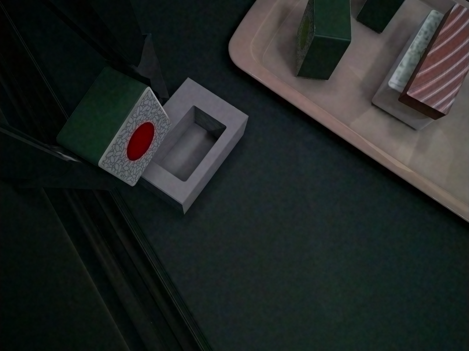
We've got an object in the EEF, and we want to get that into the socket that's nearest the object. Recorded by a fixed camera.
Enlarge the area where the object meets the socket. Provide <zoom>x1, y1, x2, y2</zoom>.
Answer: <zoom>0, 0, 290, 290</zoom>
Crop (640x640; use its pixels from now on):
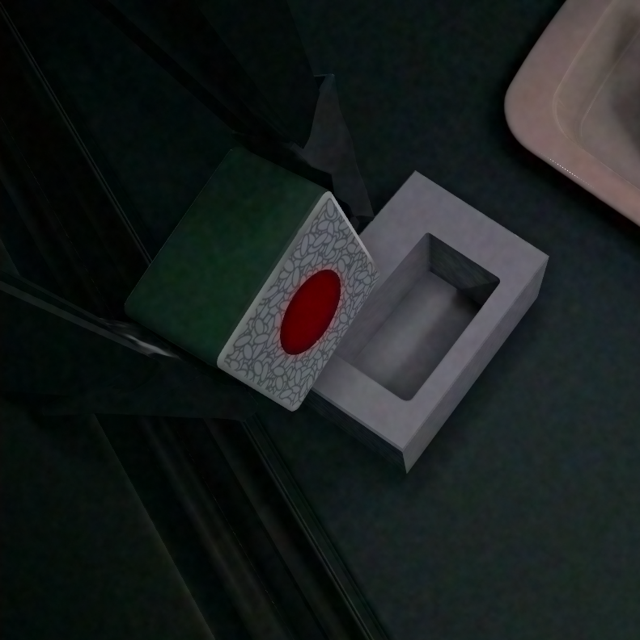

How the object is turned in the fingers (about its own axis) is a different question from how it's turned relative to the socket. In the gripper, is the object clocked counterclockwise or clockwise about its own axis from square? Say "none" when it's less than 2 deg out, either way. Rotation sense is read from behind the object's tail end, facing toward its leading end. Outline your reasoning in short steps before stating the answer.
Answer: Across its leading end, its midline runs from [259, 393] to [347, 256]
Square in the fingers, that would run from [256, 391] to [350, 257]
So it's rolled about 3° counterclockwise
So: Counterclockwise

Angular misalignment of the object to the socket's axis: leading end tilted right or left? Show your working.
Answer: Leading end at [304, 323]
30 mm back along its center line: [241, 269]
If it were straight, that would be at [277, 260]
The difference has a component of 37.5 px left
At about 5.59 px/mm, that's 37.5 / 5.59 = 6.7 mm
Its tail end leans asin(6.7 / 30) = 13° that way, so its leading end points right
So: Right

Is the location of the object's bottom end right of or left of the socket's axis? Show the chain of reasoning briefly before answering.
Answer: Leading end at [304, 323], socket at [417, 314]
Gap along the axis ≈ 5.7 mm
Pushed straight in, it lands at [308, 333]
Its miss has a component of 110.7 px left
Scale that way ≈ 4.37 px/mm
Offset = 110.7 / 4.37 = 25.3 mm
So: Left

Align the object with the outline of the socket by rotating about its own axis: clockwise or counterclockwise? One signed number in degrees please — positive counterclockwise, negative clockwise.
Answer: -4

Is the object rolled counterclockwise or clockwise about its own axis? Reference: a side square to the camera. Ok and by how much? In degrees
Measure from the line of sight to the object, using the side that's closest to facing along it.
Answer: 11 deg counterclockwise
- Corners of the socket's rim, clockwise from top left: [426, 230], [502, 280], [408, 404], [328, 349]
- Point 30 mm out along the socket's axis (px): [413, 253]
